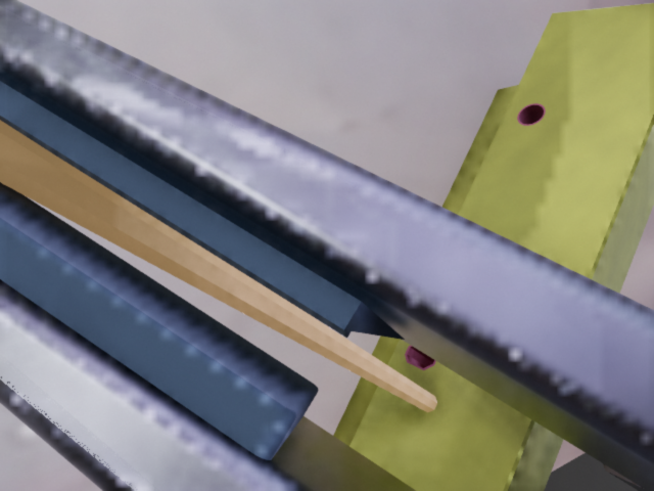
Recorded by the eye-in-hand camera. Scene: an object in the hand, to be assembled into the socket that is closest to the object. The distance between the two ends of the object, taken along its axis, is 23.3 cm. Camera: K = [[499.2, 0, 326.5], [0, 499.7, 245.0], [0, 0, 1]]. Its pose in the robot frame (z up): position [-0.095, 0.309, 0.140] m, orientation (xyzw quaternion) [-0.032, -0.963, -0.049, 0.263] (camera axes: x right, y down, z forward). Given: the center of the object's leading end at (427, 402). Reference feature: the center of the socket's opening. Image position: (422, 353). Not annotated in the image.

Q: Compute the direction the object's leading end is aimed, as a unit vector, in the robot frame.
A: [-0.79, 0.56, -0.24]
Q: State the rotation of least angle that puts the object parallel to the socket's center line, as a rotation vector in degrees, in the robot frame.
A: [-2, -2, 1]
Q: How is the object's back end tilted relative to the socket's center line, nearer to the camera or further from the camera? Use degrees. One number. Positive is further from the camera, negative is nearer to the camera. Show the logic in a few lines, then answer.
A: Leading end at (427, 402)
50 mm back along its center line: (301, 328)
If it were straight, that would be at (308, 338)
The difference has a component of 11.3 px further from the camera
At about 4.29 px/mm, that's 11.3 / 4.29 = 2.6 mm
Its back end leans asin(2.6 / 50) = 3° that way, so its leading end points nearer to the camera
Answer: 3
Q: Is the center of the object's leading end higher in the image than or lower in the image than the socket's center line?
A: Lower
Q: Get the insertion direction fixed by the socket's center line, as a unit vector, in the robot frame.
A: [-0.79, 0.54, -0.29]
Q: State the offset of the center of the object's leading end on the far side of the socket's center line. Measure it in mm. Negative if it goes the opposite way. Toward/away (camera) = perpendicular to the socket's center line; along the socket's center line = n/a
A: -9.0
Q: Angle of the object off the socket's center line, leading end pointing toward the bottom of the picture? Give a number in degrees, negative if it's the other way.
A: 1
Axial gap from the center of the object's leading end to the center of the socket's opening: 2.4 mm
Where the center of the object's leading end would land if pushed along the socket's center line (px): (431, 404)
